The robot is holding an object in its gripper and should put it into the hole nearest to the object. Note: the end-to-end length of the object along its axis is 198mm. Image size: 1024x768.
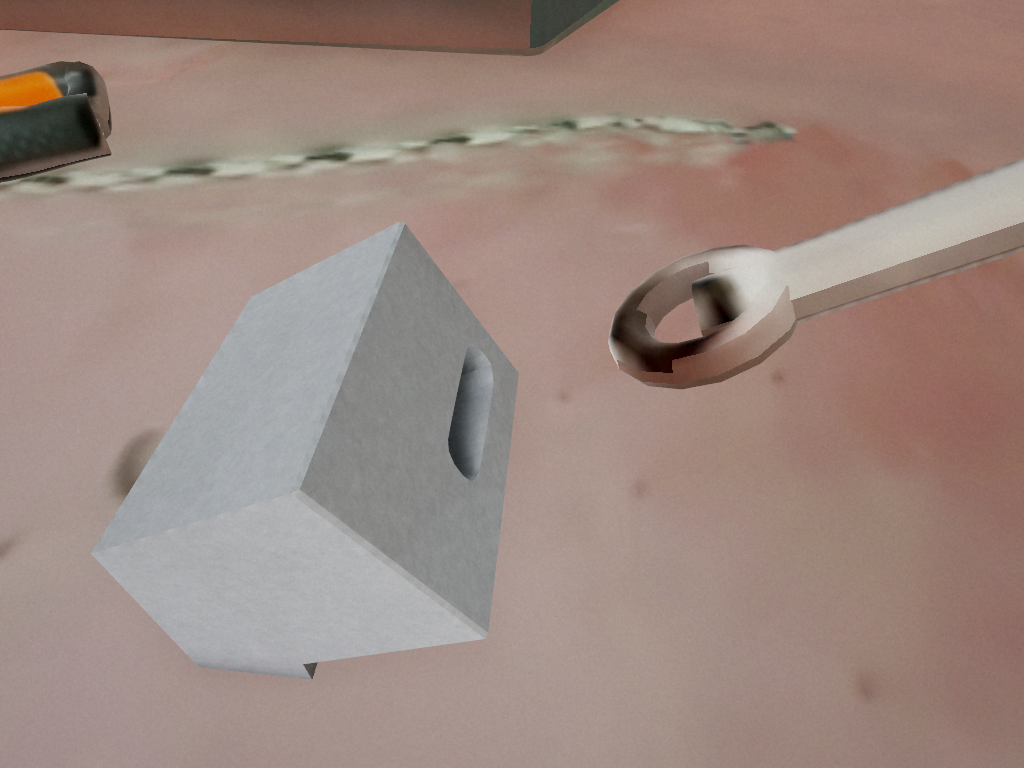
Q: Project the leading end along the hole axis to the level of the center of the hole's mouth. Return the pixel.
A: (466, 394)
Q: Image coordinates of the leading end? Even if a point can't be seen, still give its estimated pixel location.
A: (608, 345)
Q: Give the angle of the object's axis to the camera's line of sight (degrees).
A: 76°
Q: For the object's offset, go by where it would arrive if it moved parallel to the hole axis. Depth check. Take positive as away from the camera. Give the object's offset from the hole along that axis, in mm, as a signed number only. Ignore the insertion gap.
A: -0.9
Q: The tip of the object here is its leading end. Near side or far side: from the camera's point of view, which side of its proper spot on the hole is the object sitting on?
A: Near side
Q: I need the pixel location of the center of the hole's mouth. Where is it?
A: (473, 407)
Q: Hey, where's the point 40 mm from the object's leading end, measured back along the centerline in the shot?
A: (883, 252)
